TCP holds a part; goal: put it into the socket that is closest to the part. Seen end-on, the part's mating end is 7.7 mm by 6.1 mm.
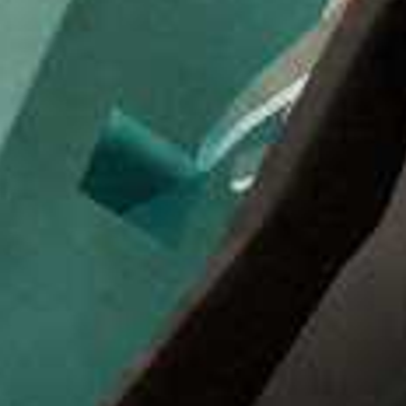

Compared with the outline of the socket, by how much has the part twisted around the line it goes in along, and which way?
Anticlockwise, 4°.
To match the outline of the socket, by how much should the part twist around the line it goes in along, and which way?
Clockwise, 4°.
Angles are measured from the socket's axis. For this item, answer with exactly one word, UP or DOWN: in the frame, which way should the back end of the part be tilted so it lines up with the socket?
DOWN
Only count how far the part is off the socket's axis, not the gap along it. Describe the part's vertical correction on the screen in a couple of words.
Move it up
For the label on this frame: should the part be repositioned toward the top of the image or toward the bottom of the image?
Top
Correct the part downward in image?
No
